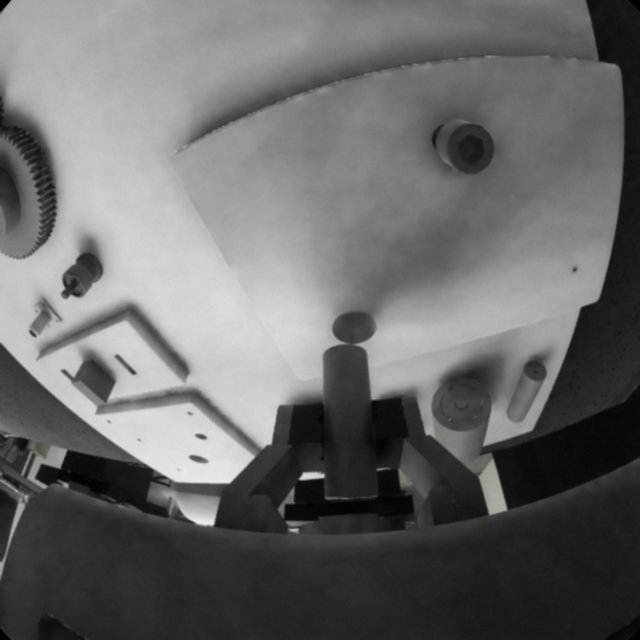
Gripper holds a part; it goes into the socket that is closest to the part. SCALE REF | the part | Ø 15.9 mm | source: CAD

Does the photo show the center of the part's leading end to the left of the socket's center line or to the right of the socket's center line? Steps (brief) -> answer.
Leading end at (344, 354), socket at (354, 328)
Gap along the axis ≈ 11.0 mm
Pushed straight in, it lands at (343, 332)
Its miss has a component of 11.8 px to the left
Scale that way ≈ 2.64 px/mm
Offset = 11.8 / 2.64 = 4.5 mm
Final answer: left
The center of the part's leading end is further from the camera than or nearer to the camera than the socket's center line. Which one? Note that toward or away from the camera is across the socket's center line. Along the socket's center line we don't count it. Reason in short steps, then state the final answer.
Leading end at (344, 354), socket at (354, 328)
Gap along the axis ≈ 11.0 mm
Pushed straight in, it lands at (343, 332)
Its miss has a component of 3.7 px further from the camera
Scale that way ≈ 1.91 px/mm
Offset = 3.7 / 1.91 = 1.9 mm
Final answer: further
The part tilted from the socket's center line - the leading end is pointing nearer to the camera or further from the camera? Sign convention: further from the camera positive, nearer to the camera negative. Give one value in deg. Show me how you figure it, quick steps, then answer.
Leading end at (344, 354)
30 mm back along its center line: (349, 437)
If it were straight, that would be at (349, 429)
The difference has a component of 10.7 px further from the camera
At about 1.46 px/mm, that's 10.7 / 1.46 = 7.3 mm
Its tail end leans asin(7.3 / 30) = 14° that way, so its leading end points nearer to the camera
Final answer: -14
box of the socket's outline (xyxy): [332, 311, 376, 343]
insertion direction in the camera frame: [0.00, -0.66, 0.75]
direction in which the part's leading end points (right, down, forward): [-0.01, -0.83, 0.56]
